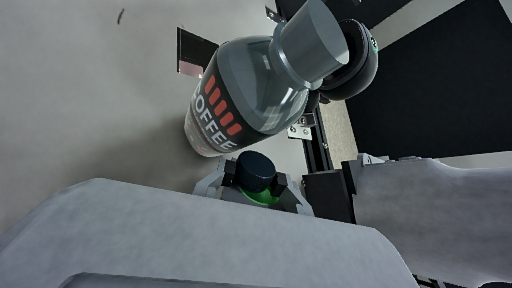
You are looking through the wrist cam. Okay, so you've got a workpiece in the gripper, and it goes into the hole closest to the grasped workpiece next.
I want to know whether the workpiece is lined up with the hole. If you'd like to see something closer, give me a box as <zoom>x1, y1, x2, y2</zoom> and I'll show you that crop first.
<zoom>180, 130, 290, 240</zoom>
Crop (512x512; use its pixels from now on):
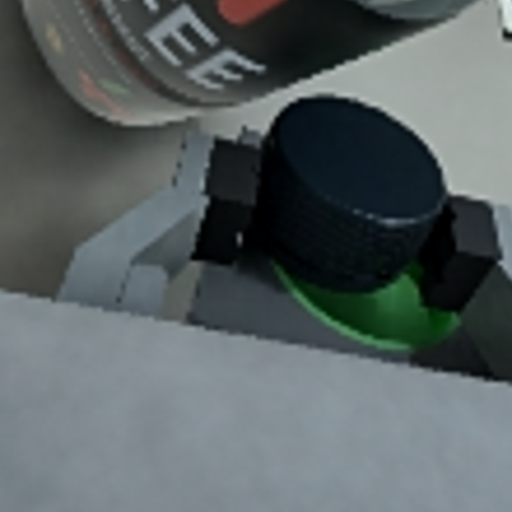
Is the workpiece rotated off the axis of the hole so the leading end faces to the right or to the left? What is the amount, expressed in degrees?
0°
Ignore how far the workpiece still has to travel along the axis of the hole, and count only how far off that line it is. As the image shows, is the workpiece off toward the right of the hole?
No
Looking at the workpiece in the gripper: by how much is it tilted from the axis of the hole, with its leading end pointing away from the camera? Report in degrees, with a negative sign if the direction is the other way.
4
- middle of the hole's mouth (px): (366, 258)
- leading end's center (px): (328, 217)
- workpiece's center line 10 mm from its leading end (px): (346, 184)
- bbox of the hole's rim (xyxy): [272, 189, 455, 342]
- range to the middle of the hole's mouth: 15.7 cm
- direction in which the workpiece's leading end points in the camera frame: [-0.39, 0.79, 0.47]
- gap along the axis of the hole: 4 mm
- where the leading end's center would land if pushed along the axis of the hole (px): (320, 232)
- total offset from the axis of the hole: 11 mm
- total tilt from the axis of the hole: 4°
